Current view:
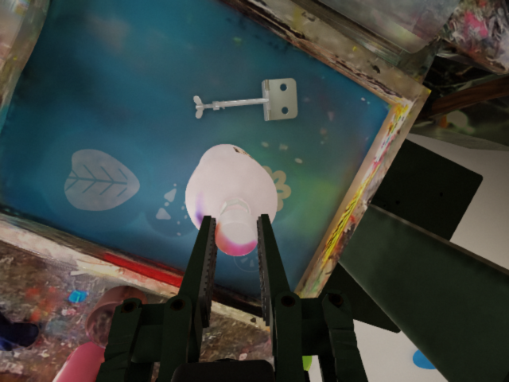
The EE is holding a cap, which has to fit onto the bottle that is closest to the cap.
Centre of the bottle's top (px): (235, 217)
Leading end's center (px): (236, 227)
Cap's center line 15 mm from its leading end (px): (236, 238)
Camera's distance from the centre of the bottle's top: 21.7 cm
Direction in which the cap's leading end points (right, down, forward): [-0.04, -0.34, 0.94]
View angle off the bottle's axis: 17°
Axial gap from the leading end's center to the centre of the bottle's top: 17 mm
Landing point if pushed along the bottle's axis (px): (235, 219)
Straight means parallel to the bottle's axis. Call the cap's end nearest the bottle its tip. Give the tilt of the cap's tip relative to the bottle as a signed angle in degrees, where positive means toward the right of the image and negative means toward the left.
+7°
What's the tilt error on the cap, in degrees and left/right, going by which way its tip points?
7° right
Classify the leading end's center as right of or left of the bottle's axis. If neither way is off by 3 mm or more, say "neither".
neither
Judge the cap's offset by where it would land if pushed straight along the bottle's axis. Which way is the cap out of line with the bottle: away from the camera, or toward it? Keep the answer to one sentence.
It is out of line away from the camera.
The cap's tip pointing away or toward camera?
toward
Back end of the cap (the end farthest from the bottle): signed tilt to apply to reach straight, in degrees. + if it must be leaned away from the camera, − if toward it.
-7°
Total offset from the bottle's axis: 2 mm
